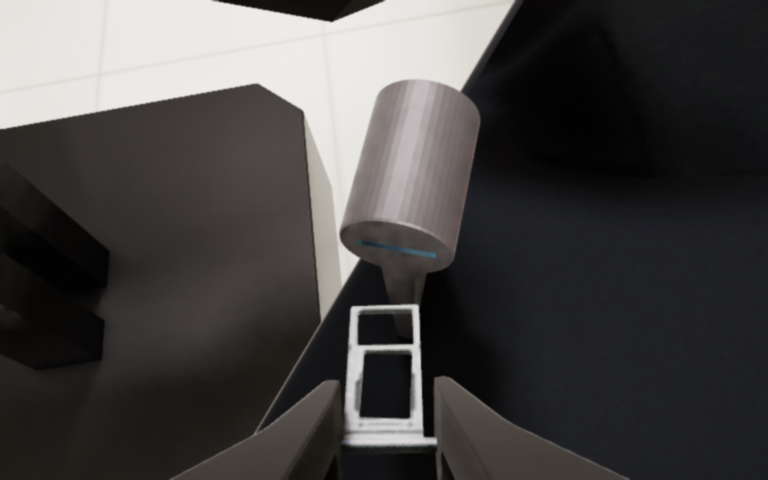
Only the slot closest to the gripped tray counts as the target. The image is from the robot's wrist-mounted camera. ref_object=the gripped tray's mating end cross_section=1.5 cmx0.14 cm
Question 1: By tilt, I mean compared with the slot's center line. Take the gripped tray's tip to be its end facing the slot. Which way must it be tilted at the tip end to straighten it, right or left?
right

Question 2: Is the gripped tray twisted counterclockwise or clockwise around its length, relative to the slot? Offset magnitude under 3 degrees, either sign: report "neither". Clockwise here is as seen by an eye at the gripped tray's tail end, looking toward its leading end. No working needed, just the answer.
neither

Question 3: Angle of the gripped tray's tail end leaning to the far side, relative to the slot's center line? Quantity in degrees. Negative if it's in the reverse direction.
-18

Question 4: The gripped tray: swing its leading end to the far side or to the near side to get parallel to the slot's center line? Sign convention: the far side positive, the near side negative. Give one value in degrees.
-18

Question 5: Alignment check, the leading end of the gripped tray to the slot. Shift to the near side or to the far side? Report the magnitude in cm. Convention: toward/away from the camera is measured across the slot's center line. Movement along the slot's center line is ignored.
0.05 cm to the far side

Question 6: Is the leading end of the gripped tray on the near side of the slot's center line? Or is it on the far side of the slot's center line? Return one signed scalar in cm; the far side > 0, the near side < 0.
-0.05
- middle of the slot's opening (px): (395, 248)
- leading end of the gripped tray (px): (384, 306)
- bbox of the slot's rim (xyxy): [361, 240, 430, 256]
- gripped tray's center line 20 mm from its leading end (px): (384, 389)
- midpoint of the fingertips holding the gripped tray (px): (387, 408)
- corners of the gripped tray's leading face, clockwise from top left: (350, 305), (418, 303), (418, 307), (351, 308)
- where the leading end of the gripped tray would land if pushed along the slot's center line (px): (398, 248)
